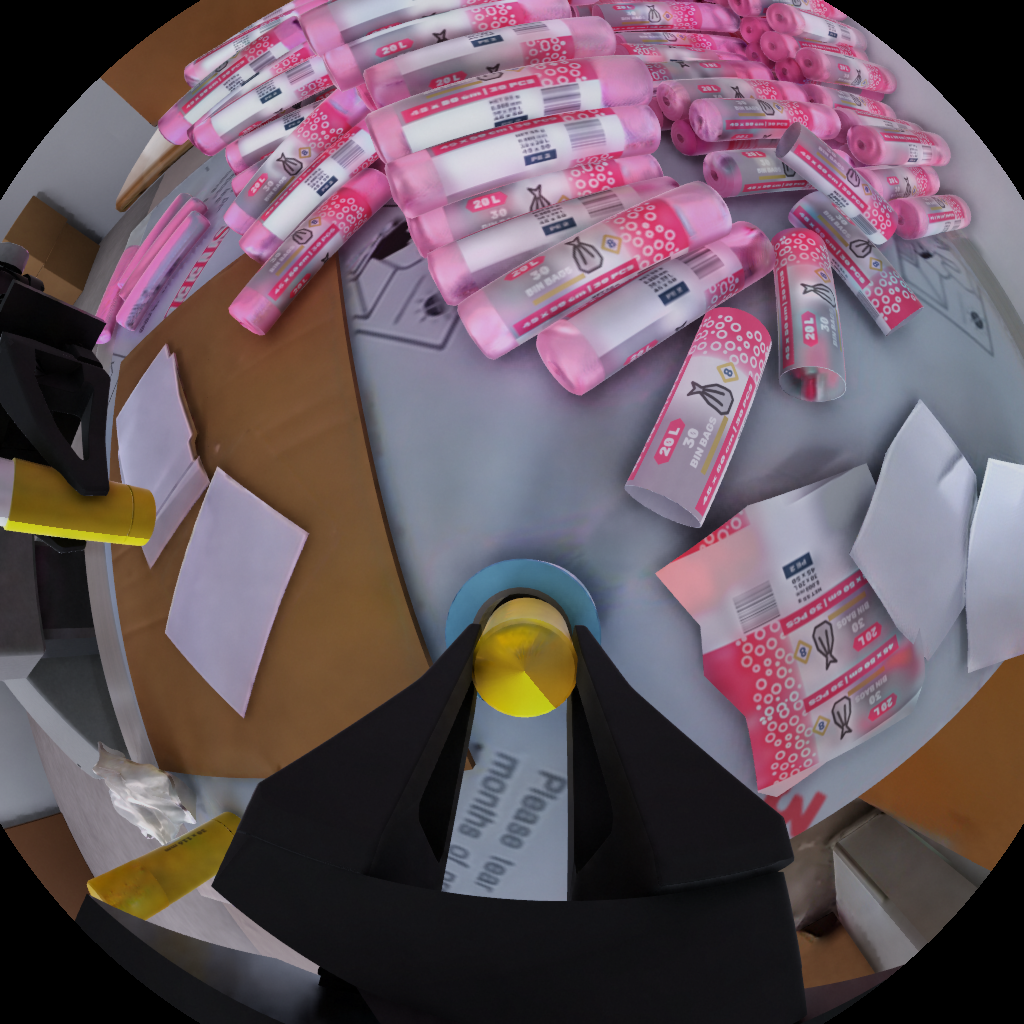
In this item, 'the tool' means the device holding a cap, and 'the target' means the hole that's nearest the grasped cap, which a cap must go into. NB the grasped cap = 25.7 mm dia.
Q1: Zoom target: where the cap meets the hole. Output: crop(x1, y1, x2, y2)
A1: crop(430, 510, 630, 710)
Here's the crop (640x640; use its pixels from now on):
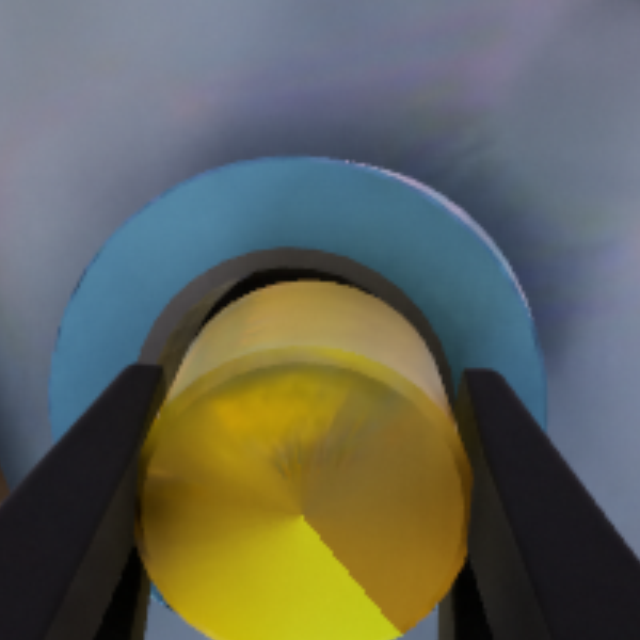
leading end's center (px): (308, 412)
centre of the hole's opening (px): (290, 409)
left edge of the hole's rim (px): (150, 404)
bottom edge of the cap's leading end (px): (308, 537)
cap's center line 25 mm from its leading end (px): (303, 498)
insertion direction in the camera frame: [0.17, 0.14, 0.98]
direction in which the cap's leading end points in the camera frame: [0.05, 0.04, 1.00]
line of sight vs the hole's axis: 13°
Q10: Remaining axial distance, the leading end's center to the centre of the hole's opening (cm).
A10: Unclear from nearly end-on: roughly 0.00 to 0.90 cm. A look from the side would help.
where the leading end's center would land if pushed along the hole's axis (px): (311, 408)
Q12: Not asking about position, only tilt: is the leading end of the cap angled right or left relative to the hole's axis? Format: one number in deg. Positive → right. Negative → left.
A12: -7
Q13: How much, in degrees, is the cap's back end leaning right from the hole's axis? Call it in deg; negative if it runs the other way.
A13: 7
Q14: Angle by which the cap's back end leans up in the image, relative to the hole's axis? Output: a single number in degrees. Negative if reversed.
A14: -6
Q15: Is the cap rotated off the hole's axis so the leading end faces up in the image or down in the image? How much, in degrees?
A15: up, 6°
